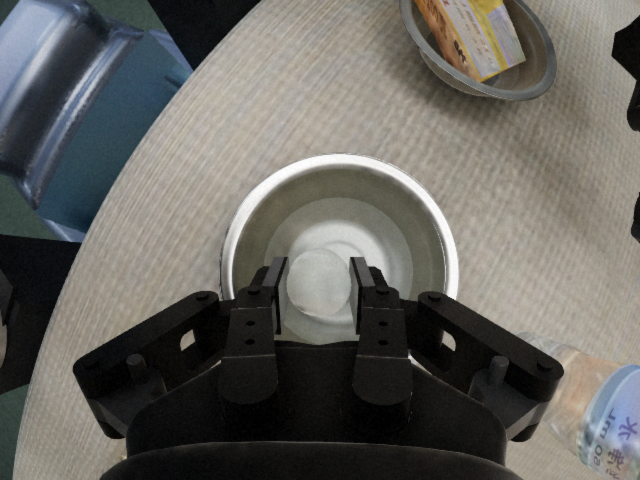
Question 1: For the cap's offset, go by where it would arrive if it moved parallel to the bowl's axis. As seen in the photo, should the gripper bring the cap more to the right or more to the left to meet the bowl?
It should bring it more to the right.

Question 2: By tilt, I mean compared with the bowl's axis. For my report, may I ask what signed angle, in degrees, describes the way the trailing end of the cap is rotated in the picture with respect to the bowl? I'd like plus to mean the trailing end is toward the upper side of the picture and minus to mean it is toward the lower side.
-10.1°

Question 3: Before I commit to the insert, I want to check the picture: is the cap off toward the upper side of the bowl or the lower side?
It's off toward the lower side in the picture.

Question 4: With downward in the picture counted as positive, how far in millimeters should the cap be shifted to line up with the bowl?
-1.0 mm
